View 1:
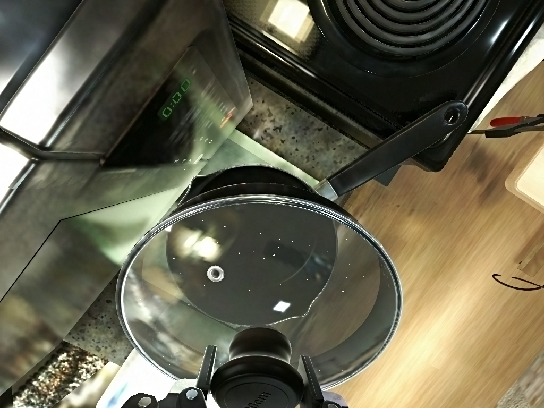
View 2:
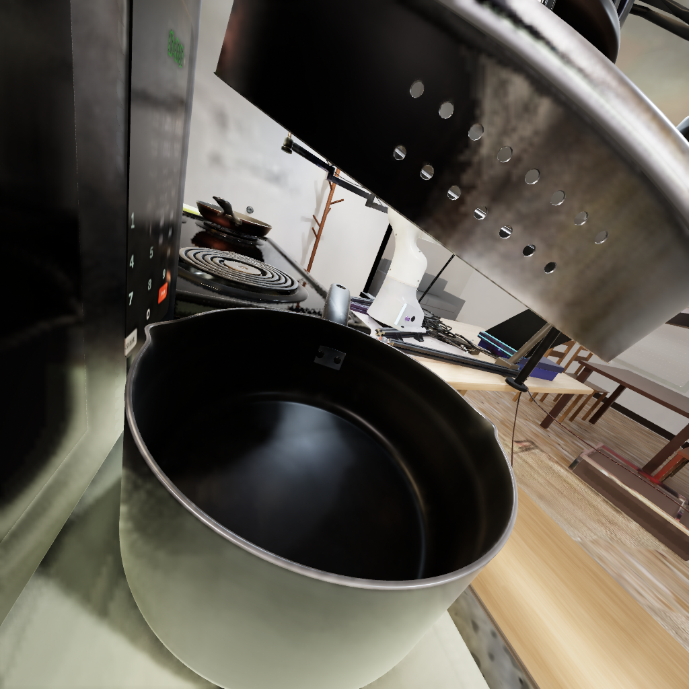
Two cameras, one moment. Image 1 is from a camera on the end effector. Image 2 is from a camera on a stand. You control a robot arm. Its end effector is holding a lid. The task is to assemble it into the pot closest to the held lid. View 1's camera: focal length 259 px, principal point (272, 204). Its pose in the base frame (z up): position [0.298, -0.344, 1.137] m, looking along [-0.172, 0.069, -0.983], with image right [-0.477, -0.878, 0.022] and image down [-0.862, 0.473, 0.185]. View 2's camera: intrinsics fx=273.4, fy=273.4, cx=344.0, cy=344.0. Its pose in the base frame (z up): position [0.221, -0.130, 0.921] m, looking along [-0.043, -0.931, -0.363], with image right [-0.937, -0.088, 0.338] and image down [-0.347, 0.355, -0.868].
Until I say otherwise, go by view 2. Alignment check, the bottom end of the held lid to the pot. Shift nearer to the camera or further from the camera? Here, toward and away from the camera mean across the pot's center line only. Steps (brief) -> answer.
View 2: leading end at (418, 223), pot at (342, 380)
View 1: leading end at (262, 291), pot at (253, 249)
Let g be the gap along the axis, d the offset away from view 2's camera, and s the offset to the right in view 2
s ≈ 5.4 mm
In view 2 it looks 89.1 mm out along the axis: 0.88 g + 0.48 d - 0.01 s = 89.1
In view 1 it looks 11.9 mm across the axis (right is positive): 0.86 d + 0.5 s = 11.9
Solving: g = 95.5 mm, d = 10.7 mm
Final answer: Nearer
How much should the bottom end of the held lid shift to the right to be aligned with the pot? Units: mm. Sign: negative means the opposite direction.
-5.4
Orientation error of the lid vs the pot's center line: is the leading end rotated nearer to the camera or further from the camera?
Further
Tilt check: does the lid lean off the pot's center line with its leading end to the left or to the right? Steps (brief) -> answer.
Leading end at (418, 223)
50 mm back along its center line: (494, 116)
If it were straight, that would be at (466, 108)
The difference has a component of 28.1 px to the right
At about 2.3 px/mm, that's 28.1 / 2.3 = 12.2 mm
Its rear end leans asin(12.2 / 50) = 14° that way, so its leading end points to the left
Final answer: Left
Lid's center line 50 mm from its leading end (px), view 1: (260, 347)
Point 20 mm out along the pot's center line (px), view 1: (252, 256)
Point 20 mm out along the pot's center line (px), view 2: (353, 352)
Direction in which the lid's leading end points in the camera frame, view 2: [-0.53, 0.70, 0.47]
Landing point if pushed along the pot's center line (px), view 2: (353, 376)
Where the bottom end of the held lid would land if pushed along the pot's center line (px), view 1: (263, 250)
